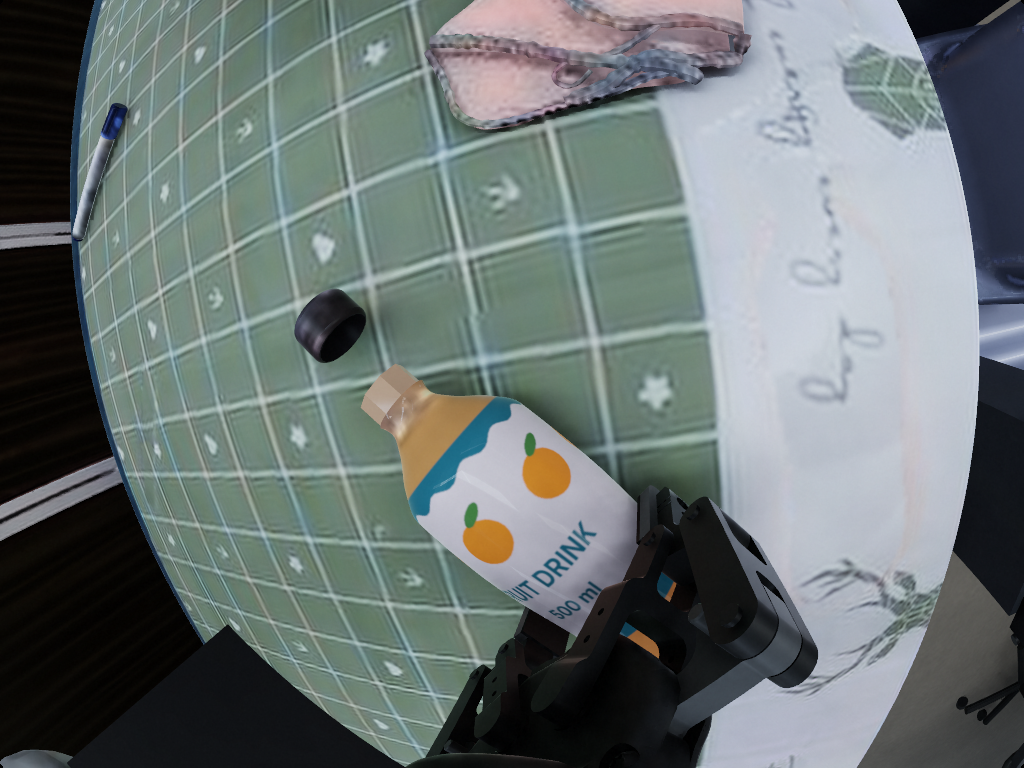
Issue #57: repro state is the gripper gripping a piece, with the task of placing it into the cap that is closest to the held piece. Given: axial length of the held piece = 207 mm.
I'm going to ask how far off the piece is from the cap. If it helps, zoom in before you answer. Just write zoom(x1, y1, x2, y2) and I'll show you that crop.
zoom(260, 150, 590, 480)
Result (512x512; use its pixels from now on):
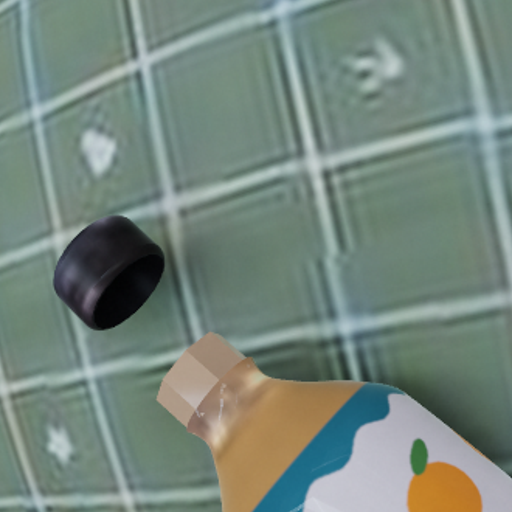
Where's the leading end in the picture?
(188, 366)
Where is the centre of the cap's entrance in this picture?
(129, 291)
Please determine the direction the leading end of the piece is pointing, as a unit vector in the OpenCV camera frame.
[-0.77, -0.64, 0.05]
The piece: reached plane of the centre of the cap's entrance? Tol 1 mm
No
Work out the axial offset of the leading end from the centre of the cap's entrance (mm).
27.3 mm
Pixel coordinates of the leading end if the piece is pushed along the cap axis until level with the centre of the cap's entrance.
(120, 301)
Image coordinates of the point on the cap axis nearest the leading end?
(197, 356)
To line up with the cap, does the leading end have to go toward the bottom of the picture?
No
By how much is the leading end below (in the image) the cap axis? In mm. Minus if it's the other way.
3.7
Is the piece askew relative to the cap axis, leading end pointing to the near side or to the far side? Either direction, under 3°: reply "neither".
neither
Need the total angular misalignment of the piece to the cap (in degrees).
1.2°
